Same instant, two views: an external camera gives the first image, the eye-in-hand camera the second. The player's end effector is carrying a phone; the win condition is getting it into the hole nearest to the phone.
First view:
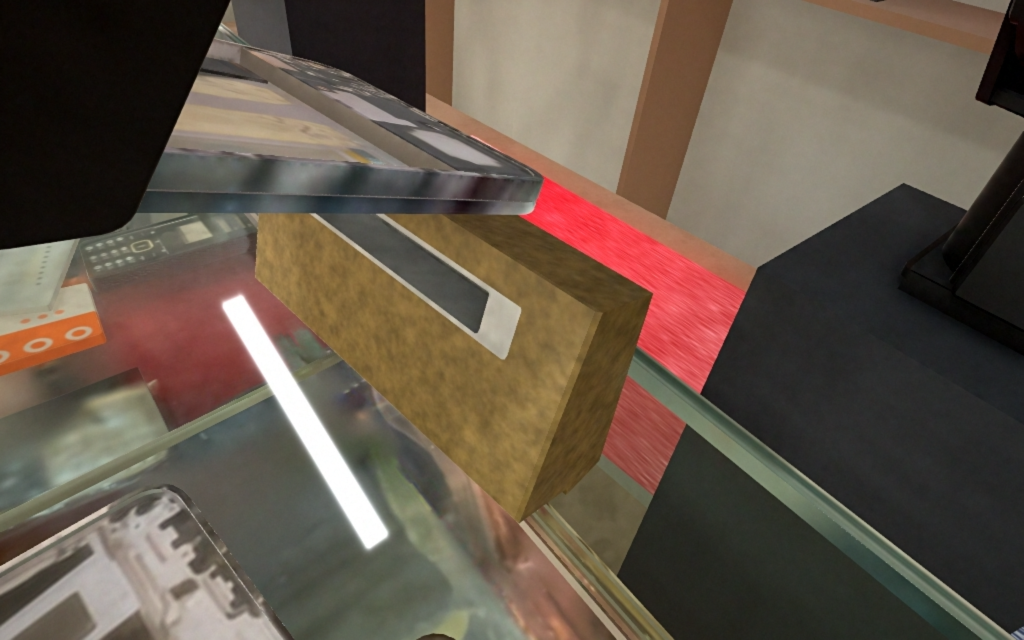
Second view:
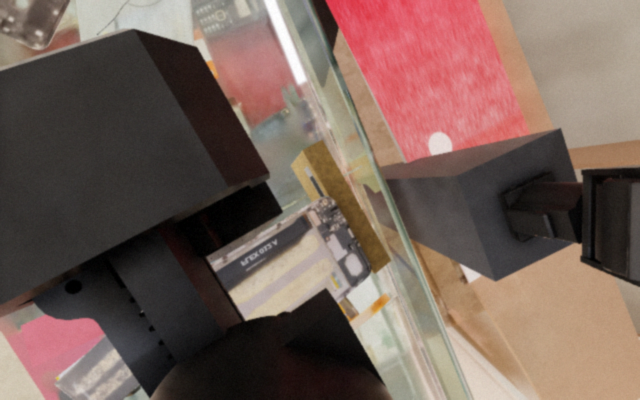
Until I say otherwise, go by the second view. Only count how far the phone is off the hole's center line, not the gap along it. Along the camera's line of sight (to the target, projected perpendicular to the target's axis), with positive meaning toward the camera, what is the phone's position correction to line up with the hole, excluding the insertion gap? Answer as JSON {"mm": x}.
{"mm": -27.2}
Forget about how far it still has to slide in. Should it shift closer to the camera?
No
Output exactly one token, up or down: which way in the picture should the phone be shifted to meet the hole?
up
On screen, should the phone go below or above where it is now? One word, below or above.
above
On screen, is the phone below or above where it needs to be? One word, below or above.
below
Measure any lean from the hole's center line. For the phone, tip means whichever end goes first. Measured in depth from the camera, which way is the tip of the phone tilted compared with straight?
Away from the camera
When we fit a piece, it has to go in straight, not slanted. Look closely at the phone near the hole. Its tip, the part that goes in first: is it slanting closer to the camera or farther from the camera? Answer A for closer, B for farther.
B
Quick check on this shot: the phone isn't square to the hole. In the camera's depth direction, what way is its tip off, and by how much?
Away from the camera, 5°
